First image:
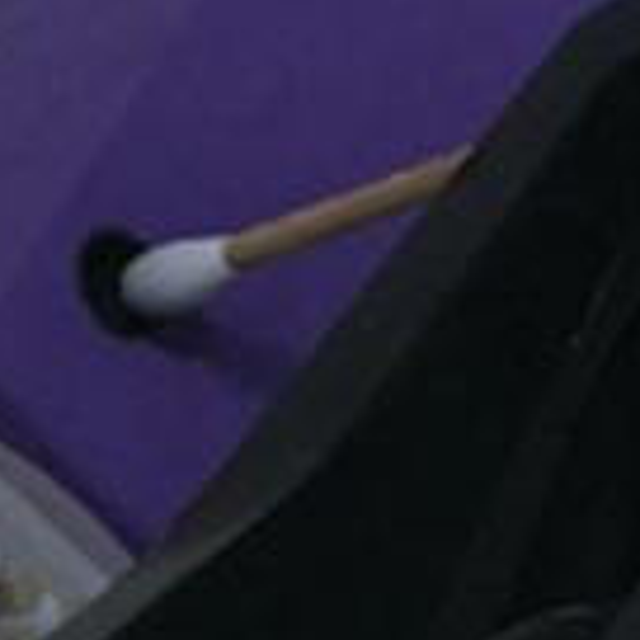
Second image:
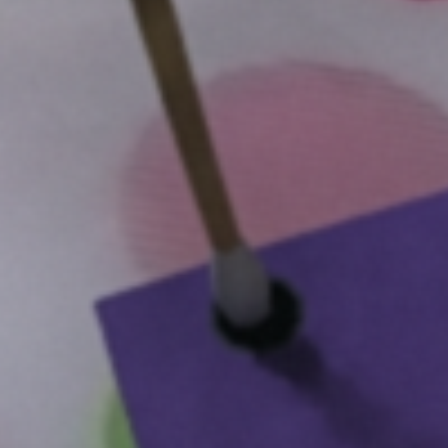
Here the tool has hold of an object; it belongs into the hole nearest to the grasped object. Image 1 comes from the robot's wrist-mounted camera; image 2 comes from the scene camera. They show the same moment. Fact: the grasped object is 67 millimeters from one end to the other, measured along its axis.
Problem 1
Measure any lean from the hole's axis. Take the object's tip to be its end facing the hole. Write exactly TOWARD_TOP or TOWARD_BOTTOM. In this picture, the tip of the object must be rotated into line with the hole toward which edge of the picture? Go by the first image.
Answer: TOWARD_BOTTOM

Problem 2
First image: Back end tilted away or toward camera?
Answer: toward

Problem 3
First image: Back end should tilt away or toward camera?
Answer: away

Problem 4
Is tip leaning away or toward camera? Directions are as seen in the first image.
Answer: away

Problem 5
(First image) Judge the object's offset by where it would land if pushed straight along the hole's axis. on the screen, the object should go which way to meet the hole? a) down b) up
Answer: b

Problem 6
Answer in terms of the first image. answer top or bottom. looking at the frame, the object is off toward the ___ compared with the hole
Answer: bottom

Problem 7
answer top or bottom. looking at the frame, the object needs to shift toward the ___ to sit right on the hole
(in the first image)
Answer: top
